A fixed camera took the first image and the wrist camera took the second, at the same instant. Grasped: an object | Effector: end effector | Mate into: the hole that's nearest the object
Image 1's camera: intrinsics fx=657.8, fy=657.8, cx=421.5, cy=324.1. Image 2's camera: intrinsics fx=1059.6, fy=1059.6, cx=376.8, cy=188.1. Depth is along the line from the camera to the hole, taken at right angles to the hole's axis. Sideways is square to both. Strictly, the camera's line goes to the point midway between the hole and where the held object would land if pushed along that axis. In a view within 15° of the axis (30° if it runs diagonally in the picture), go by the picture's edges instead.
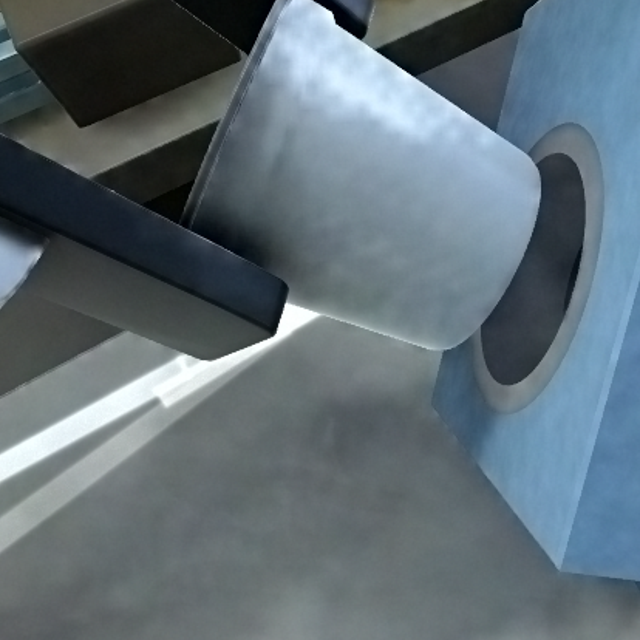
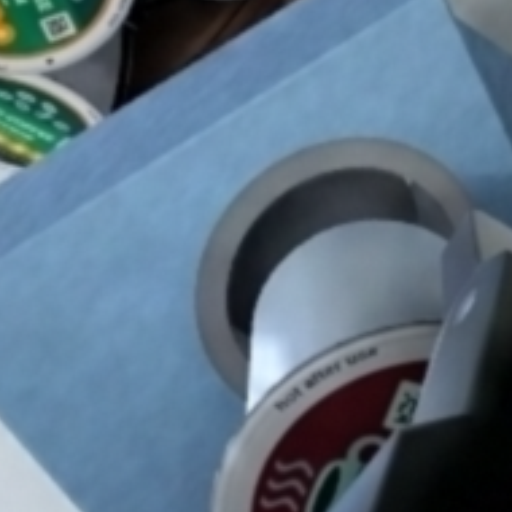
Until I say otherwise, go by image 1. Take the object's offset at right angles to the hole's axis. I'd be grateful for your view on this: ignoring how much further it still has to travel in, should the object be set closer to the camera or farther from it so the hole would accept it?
closer
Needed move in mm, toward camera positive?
3.2 mm
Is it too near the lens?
No
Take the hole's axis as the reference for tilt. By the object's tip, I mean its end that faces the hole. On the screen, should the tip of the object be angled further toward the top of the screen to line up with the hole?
Yes
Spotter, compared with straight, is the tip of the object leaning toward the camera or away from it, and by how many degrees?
Away from the camera, 3°
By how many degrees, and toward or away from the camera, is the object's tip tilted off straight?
3 degrees, away from the camera.
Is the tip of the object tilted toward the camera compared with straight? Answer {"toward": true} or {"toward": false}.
{"toward": false}
